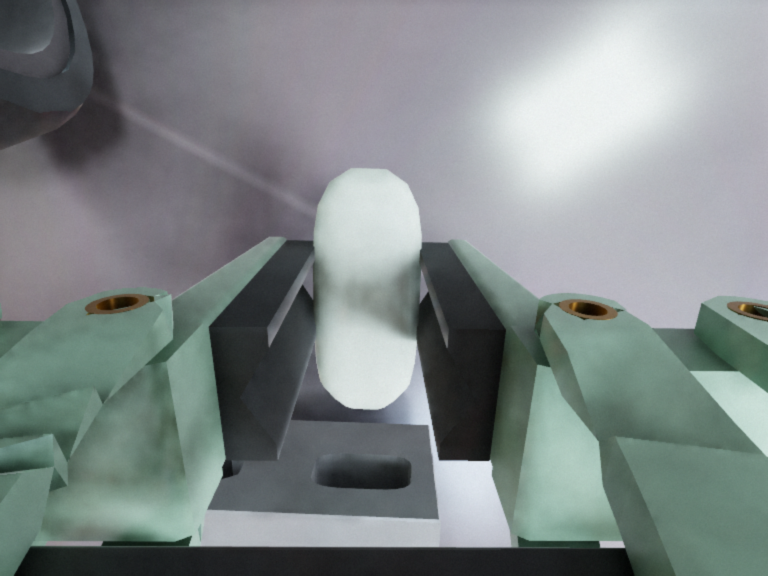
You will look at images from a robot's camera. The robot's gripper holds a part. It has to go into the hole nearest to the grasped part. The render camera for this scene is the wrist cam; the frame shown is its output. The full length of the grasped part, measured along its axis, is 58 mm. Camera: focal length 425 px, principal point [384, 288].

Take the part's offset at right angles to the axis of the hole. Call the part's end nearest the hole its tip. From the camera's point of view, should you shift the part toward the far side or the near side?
The near side
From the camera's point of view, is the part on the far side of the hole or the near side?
The far side
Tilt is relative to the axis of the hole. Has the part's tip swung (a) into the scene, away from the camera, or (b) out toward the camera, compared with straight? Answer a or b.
b
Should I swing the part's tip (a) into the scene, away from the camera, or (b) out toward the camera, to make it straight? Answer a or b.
a
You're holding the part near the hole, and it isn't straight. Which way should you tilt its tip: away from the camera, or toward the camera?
away
